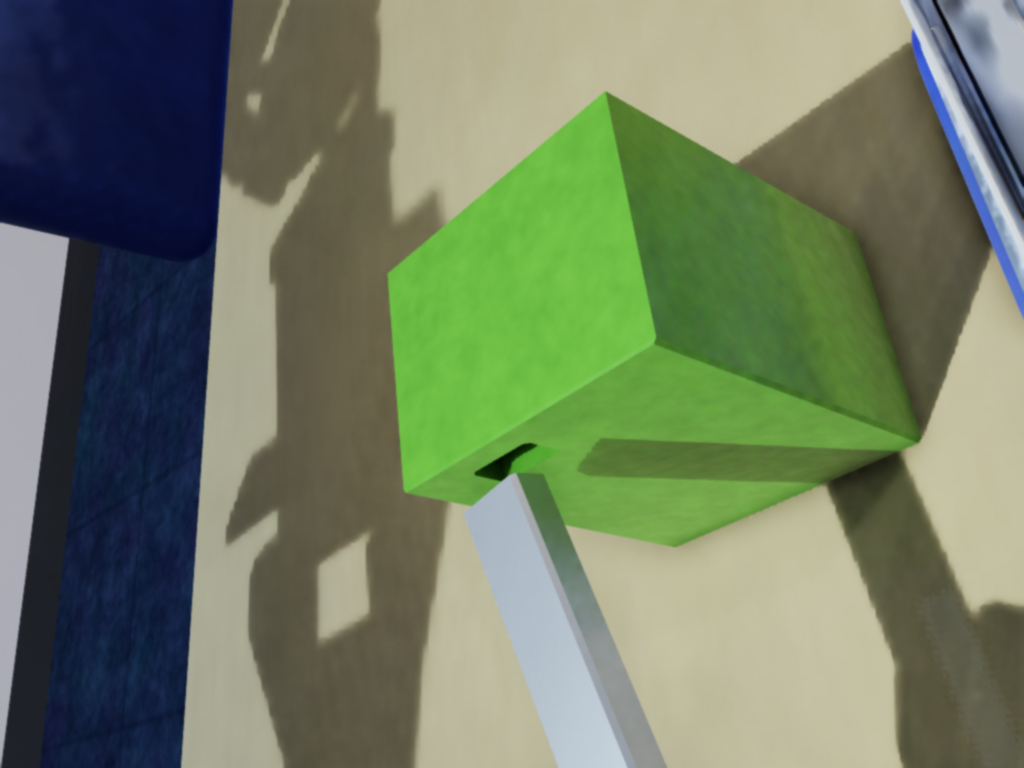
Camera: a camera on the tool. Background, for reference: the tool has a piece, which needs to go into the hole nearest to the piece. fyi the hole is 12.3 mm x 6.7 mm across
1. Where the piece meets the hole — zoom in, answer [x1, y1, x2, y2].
[180, 238, 710, 768]
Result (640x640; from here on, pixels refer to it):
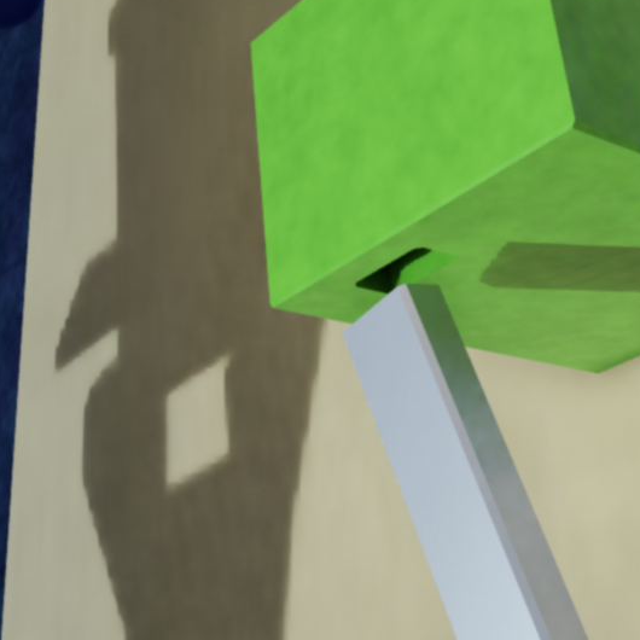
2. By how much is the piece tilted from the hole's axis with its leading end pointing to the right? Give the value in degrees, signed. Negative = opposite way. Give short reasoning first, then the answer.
Leading end at (388, 310)
30 mm back along its center line: (488, 563)
If it were straight, that would be at (420, 581)
The difference has a component of 69.8 px to the right
At about 9.73 px/mm, that's 69.8 / 9.73 = 7.2 mm
Its back end leans asin(7.2 / 30) = 14° that way, so its leading end points to the left
=> -14
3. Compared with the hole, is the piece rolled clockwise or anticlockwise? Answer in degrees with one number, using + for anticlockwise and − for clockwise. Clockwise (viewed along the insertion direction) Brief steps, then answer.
Across its leading end, its midline runs from (357, 335) to (420, 283)
Matched to the hole, that would run from (357, 335) to (419, 283)
So it's rolled about 1° clockwise
=> -1
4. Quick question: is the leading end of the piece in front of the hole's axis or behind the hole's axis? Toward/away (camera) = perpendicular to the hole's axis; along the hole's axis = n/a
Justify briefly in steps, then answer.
Leading end at (388, 310), hole at (405, 271)
Gap along the axis ≈ 6.6 mm
Pushed straight in, it lands at (381, 257)
Its miss has a component of 16.7 px toward the viewer
Scale that way ≈ 3.43 px/mm
Offset = 16.7 / 3.43 = 4.9 mm
=> in front
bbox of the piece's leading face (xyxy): [338, 283, 438, 335]
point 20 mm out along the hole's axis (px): (426, 434)
